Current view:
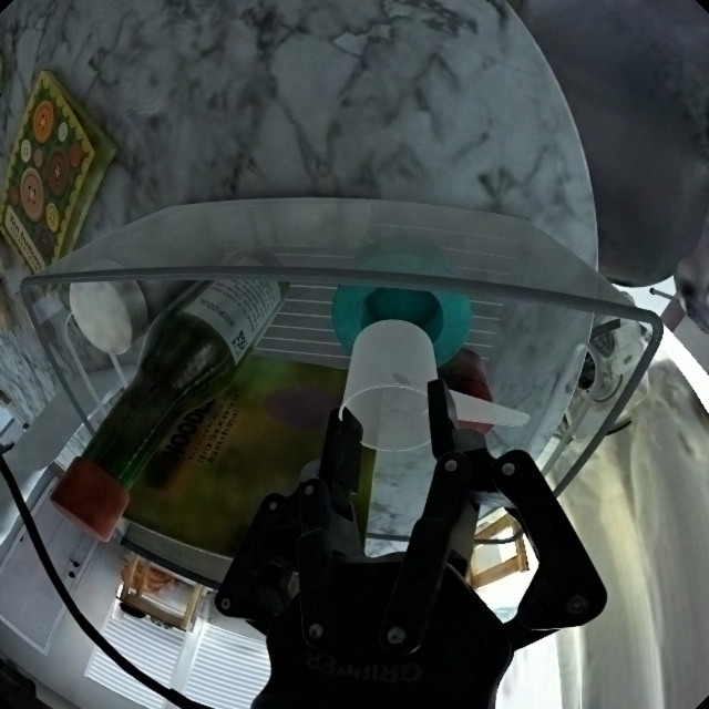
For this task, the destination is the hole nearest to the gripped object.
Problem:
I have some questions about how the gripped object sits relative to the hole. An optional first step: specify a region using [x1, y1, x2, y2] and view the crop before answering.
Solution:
[260, 220, 500, 460]
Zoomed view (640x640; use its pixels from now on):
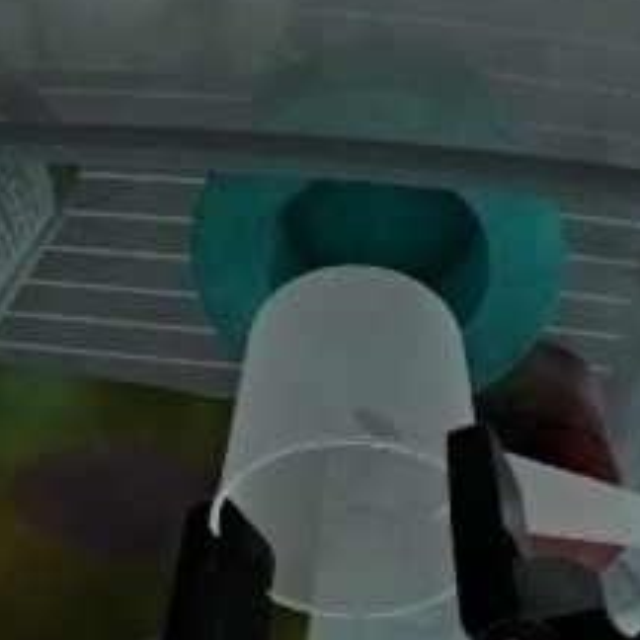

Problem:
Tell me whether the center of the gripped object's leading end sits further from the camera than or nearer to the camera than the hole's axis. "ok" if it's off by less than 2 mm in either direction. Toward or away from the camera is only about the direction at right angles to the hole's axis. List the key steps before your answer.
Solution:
Leading end at (355, 351), hole at (377, 268)
Gap along the axis ≈ 11.5 mm
Pushed straight in, it lands at (358, 320)
Its miss has a component of 53.3 px further from the camera
Scale that way ≈ 4.04 px/mm
Offset = 53.3 / 4.04 = 13.2 mm
Answer: further

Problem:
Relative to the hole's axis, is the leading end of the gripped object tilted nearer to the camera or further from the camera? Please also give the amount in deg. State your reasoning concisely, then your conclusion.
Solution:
If it were straight, the gripped object would be seen about 35° from end-on
It's seen about 40° from end-on
Its rear end leans 40 - 35 = 5° further from the camera, so its leading end points nearer to the camera
Answer: 5° nearer
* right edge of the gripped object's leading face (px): (462, 356)
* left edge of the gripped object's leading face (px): (248, 346)
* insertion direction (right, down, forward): [0.14, -0.58, 0.80]
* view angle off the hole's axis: 30°
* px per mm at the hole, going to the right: 4.8
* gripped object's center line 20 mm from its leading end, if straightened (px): (350, 413)
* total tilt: 5°
